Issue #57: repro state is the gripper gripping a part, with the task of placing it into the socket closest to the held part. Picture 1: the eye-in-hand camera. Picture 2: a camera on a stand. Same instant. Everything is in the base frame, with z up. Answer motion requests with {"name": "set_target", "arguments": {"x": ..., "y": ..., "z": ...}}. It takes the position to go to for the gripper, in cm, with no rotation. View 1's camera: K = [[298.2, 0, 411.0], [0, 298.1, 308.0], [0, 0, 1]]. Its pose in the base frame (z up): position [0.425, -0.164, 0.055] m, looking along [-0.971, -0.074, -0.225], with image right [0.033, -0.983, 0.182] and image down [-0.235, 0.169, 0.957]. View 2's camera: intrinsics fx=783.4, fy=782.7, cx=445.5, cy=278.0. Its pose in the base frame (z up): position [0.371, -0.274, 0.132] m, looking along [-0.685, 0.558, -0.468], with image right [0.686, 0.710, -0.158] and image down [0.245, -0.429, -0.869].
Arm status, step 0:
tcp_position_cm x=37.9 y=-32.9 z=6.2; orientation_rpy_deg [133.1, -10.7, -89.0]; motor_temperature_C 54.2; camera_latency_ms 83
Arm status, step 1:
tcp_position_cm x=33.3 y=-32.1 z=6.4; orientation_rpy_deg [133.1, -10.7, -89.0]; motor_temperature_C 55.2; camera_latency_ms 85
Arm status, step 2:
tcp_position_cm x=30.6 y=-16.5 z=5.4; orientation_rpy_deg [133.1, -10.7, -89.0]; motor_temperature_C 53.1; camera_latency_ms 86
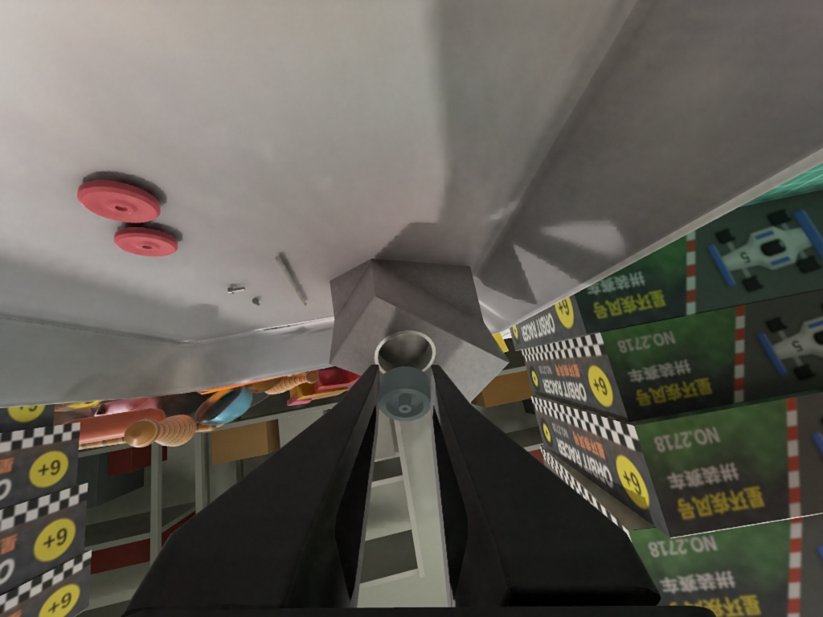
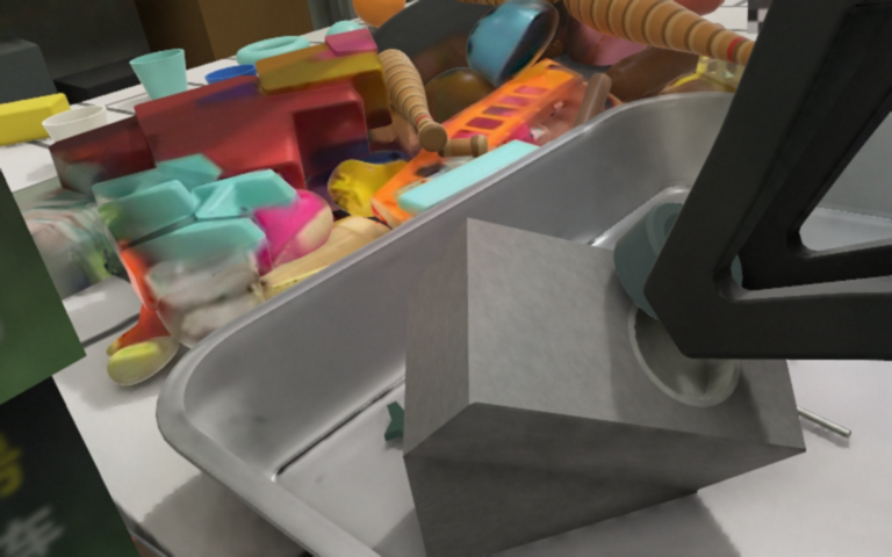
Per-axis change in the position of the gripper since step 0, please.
x=-7.3 y=16.4 z=-0.8

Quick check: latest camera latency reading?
86 ms

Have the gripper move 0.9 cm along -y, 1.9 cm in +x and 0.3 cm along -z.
{"name": "set_target", "arguments": {"x": 32.5, "y": -17.4, "z": 5.1}}

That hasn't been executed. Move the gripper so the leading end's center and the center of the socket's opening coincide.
{"name": "set_target", "arguments": {"x": 31.3, "y": -16.7, "z": 4.3}}
